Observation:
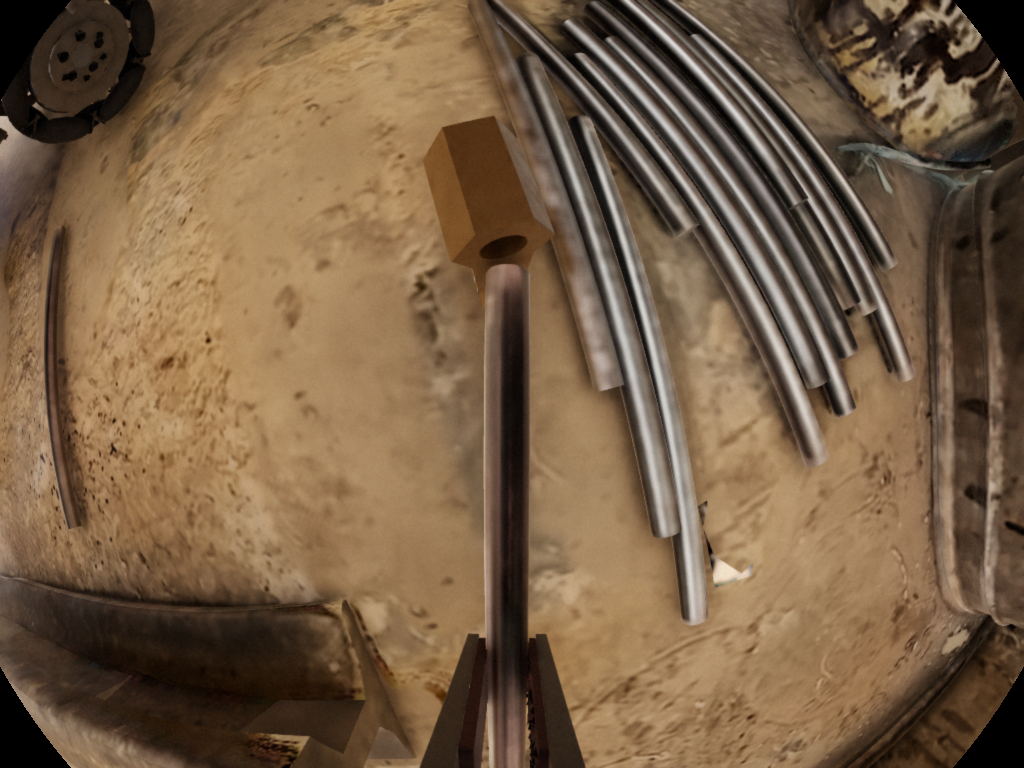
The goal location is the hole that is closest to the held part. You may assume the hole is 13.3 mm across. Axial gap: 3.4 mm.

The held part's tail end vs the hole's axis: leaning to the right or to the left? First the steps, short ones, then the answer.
Leading end at (507, 270)
50 mm back along its center line: (506, 451)
If it were straight, that would be at (560, 442)
The difference has a component of 53.2 px to the left
At about 3.73 px/mm, that's 53.2 / 3.73 = 14.3 mm
Its tail end leans asin(14.3 / 50) = 17° that way, so its leading end points to the right
So: Left
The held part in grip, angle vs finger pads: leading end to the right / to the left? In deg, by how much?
0°
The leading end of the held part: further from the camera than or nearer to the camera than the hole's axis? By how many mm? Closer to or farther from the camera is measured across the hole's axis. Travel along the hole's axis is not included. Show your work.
Leading end at (507, 270), hole at (503, 247)
Gap along the axis ≈ 3.4 mm
Pushed straight in, it lands at (504, 260)
Its miss has a component of 12.2 px further from the camera
Scale that way ≈ 1.35 px/mm
Offset = 12.2 / 1.35 = 9.0 mm
So: Further, 9.0 mm
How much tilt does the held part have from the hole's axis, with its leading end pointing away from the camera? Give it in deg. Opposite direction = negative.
3
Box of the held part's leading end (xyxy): [485, 262, 529, 278]
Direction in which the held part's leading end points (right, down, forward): [0.00, -1.00, 0.09]
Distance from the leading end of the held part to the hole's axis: 9.1 mm
